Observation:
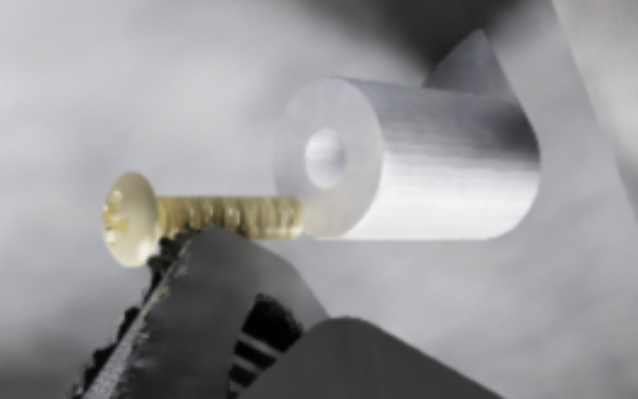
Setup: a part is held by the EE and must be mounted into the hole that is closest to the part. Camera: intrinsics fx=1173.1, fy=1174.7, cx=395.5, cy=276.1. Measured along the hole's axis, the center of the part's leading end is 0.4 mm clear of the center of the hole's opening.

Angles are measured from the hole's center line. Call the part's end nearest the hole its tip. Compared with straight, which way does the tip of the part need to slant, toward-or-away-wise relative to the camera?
Away from the camera

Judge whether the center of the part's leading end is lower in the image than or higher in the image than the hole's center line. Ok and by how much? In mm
lower, 8 mm

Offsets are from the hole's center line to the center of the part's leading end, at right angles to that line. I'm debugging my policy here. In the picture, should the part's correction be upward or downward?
Upward

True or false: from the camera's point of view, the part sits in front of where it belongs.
False

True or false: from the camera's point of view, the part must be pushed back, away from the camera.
False

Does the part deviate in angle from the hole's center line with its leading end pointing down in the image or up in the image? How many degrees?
up, 1°

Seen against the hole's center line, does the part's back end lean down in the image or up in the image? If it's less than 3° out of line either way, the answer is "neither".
neither

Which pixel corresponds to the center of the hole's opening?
(325,158)

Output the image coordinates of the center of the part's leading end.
(291,217)

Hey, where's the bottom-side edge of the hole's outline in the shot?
(324,188)

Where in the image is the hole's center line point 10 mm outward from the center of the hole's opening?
(269,155)

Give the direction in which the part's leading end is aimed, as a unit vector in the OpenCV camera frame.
[0.75, -0.04, 0.66]

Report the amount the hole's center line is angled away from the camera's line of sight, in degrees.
46°

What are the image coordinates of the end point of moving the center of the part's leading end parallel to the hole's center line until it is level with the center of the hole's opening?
(293,217)

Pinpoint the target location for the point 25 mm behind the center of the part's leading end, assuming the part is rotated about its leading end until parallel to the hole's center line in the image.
(142,216)

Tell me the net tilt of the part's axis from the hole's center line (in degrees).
6°
